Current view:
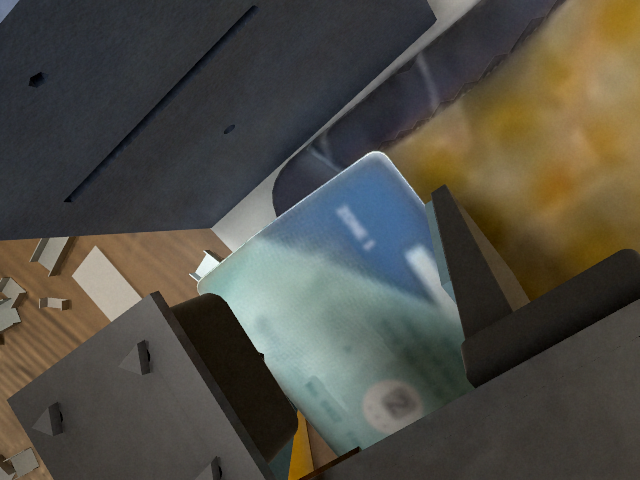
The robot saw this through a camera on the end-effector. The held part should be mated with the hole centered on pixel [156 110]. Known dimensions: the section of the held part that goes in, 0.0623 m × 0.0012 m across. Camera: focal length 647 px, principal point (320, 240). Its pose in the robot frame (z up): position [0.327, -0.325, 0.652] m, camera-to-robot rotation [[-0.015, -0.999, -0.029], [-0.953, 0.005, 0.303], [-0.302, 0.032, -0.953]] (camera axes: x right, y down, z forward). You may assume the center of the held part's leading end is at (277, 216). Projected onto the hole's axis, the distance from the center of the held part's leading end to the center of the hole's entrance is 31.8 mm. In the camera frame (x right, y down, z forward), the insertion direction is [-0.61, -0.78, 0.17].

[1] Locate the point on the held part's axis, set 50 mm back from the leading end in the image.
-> (396, 364)
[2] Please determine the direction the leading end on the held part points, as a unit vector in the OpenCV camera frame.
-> [-0.62, -0.77, -0.15]
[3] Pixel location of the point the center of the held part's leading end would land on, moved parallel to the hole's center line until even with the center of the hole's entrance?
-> (204, 122)
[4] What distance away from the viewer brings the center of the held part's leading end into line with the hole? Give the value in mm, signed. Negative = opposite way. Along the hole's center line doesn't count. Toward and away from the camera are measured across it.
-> -21.0
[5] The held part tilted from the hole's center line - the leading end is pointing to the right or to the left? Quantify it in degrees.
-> left, 2 degrees
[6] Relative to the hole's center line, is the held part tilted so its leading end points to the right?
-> no
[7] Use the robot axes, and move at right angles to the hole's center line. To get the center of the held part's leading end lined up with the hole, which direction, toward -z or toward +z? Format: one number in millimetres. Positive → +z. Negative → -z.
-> 22.3
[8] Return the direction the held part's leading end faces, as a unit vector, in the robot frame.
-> [0.79, 0.54, 0.31]
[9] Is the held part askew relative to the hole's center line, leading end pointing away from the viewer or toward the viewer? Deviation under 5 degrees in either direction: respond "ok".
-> toward
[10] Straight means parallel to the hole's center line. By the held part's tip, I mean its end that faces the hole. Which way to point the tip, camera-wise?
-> Away from the camera.
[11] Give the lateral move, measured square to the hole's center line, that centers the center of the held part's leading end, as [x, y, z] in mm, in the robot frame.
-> [-0.4, 0.6, 22.3]
